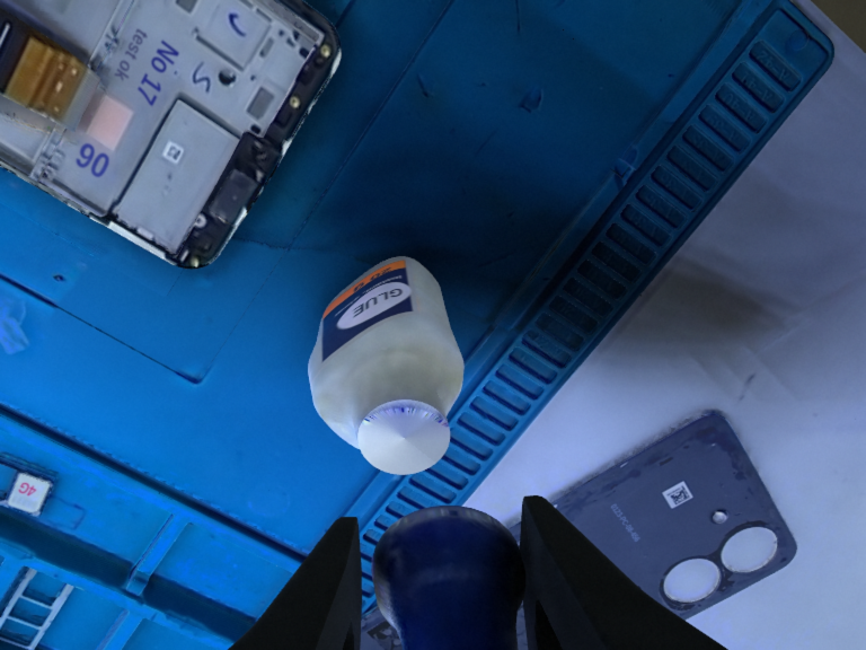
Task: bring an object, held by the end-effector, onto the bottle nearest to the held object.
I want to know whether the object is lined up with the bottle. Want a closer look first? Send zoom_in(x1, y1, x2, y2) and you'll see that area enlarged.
zoom_in(240, 260, 630, 650)
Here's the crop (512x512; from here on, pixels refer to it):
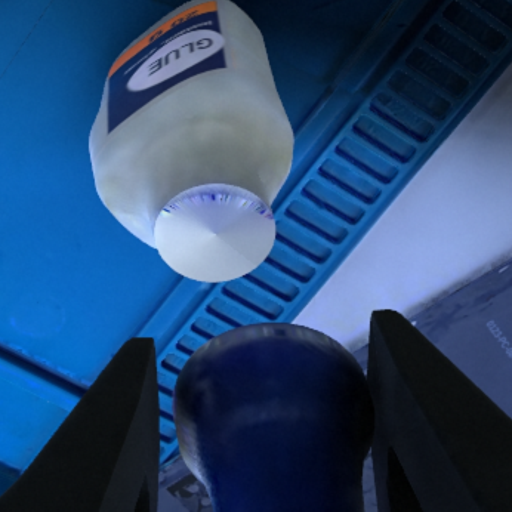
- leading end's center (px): (270, 397)
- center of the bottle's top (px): (214, 235)
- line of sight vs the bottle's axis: 31°
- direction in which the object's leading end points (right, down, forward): [-0.08, -0.33, 0.94]
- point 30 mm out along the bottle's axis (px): (226, 368)
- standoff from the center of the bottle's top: 32.7 mm
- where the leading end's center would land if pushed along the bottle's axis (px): (247, 247)
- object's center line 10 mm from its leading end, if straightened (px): (279, 461)
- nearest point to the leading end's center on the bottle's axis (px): (227, 383)
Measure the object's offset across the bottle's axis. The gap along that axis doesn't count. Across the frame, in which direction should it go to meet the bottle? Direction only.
left
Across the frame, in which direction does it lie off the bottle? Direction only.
right
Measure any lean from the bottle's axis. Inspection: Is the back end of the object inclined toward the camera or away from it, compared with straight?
The back end is inclined 3° toward the camera.
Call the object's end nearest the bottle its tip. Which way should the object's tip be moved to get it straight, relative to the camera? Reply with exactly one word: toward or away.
toward
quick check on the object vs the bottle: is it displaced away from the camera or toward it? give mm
away from the camera, 2.9 mm
